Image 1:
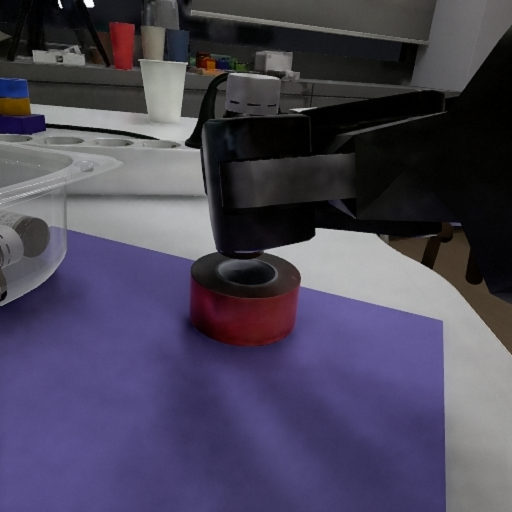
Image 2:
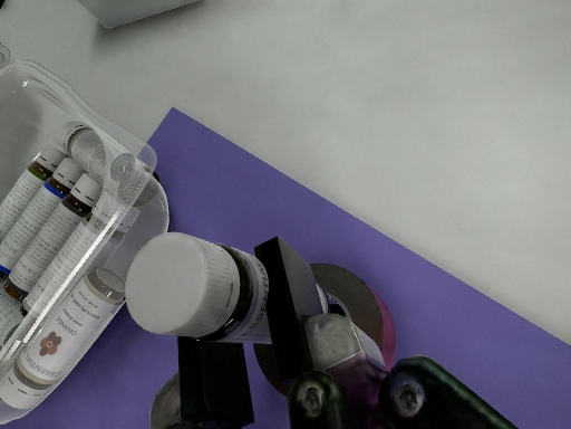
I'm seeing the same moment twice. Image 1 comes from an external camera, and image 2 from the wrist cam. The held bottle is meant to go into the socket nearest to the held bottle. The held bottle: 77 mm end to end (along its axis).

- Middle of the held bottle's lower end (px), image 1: [239, 249]
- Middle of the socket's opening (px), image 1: [247, 271]
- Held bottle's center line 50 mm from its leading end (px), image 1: [248, 143]
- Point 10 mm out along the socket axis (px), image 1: [248, 251]
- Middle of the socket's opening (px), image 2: [314, 331]
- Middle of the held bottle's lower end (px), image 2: [300, 310]
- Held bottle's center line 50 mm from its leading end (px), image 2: [229, 295]
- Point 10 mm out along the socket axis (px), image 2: [305, 328]
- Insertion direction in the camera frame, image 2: [0.40, 0.32, 0.86]
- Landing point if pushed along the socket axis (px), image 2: [308, 313]
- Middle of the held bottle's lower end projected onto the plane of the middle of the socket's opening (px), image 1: [238, 265]

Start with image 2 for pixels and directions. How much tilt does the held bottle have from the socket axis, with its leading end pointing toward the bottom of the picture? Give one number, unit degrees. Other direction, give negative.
-3

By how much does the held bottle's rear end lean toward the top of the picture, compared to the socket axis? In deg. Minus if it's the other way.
-3

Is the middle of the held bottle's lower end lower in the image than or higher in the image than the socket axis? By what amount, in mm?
Higher, 6 mm

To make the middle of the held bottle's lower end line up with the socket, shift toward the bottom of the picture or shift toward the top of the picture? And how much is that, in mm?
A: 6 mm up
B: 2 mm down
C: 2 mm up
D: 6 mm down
D

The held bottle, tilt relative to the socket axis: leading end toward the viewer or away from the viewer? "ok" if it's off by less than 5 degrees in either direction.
ok

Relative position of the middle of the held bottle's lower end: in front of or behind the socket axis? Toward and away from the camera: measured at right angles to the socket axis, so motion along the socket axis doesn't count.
Behind

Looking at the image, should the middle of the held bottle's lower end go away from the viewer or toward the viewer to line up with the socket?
Toward
